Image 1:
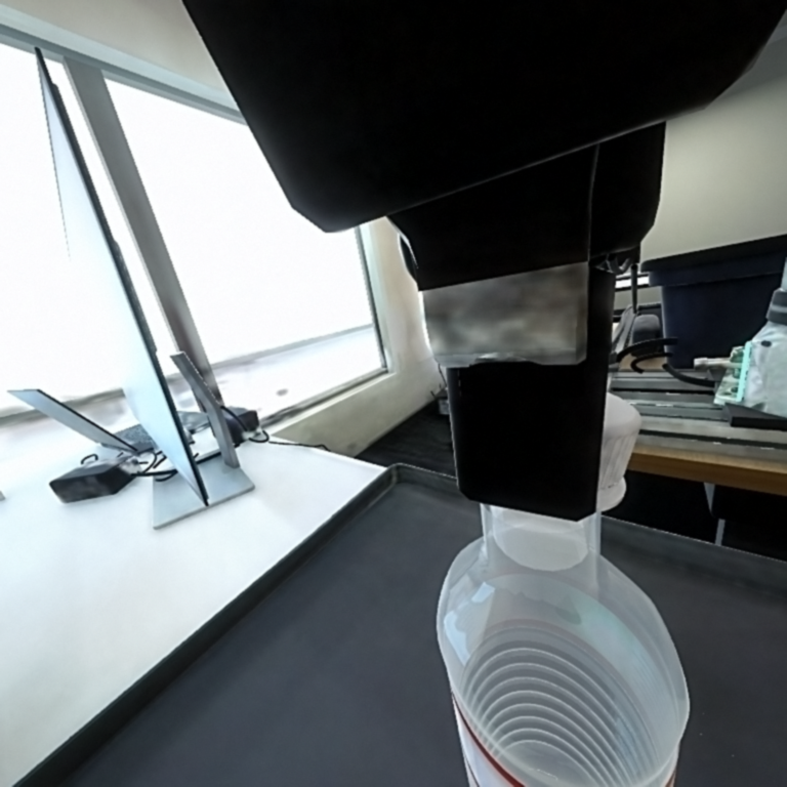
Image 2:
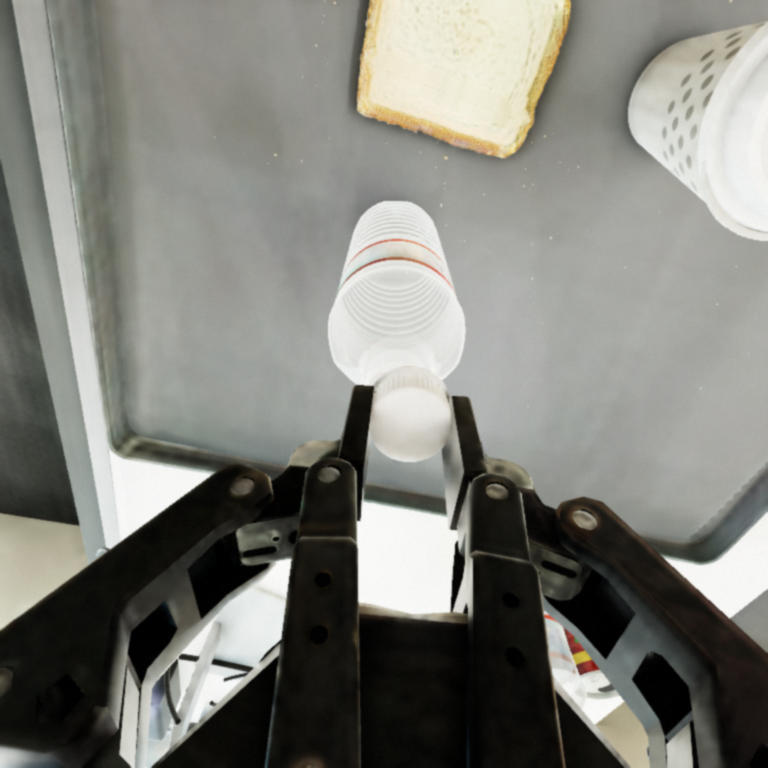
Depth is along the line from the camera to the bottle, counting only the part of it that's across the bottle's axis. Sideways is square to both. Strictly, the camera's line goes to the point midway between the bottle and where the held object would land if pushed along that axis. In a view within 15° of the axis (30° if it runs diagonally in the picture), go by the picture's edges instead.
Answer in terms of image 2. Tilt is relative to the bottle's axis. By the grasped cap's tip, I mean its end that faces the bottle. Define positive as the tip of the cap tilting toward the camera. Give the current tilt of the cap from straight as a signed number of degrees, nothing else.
-11

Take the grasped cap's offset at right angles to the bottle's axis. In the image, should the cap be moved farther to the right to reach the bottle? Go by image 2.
No

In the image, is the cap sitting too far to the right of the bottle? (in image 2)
Yes

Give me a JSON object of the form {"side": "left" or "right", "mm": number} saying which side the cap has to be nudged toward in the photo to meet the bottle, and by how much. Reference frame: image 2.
{"side": "left", "mm": 4}

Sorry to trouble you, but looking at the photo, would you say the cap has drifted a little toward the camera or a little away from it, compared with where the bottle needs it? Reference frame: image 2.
toward
